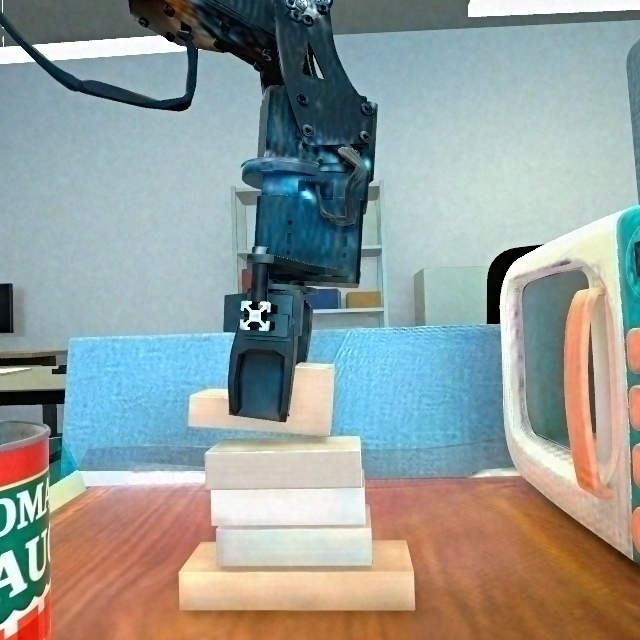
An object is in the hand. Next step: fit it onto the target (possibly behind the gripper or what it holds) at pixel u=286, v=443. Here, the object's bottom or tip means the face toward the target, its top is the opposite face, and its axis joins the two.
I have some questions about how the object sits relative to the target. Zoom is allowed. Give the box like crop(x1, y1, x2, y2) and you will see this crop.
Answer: crop(70, 230, 390, 550)
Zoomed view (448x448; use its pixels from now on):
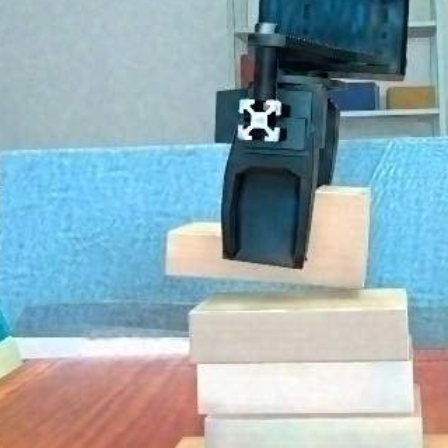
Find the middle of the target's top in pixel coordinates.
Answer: (303, 298)
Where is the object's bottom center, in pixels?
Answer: (270, 273)
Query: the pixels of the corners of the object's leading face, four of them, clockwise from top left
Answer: (164, 275), (190, 260), (366, 272), (363, 289)
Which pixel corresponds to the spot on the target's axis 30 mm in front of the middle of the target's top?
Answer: (300, 196)
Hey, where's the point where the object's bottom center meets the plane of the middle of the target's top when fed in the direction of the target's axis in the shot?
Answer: (271, 289)
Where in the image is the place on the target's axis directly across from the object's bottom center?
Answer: (302, 282)
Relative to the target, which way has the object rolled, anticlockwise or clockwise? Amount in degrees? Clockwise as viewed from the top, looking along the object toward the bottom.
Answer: 0.5° anticlockwise
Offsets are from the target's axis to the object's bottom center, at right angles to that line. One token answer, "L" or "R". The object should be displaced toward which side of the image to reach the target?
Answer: R
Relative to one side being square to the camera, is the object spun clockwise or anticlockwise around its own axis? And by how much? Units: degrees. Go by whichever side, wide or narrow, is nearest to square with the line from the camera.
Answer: 8.6° clockwise
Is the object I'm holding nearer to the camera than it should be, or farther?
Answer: It's farther than it should be.
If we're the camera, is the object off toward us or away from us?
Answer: away from us
